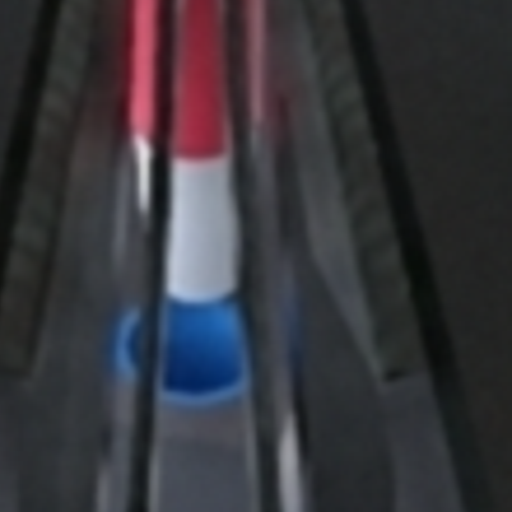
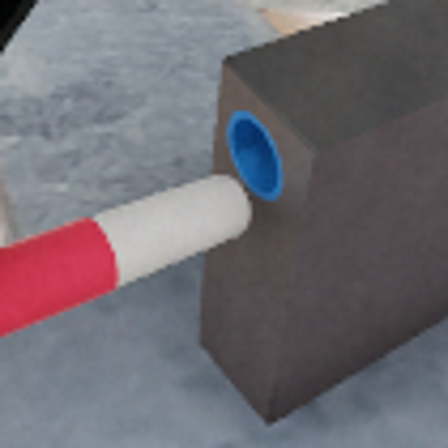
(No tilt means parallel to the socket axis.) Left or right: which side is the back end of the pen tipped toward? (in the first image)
Left
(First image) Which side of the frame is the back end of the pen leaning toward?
Left
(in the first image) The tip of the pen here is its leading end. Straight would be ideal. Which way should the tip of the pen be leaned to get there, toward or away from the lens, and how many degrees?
Toward the lens, 8°
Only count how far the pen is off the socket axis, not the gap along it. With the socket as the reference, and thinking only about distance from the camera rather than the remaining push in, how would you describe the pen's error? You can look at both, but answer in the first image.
Further from the camera than the target
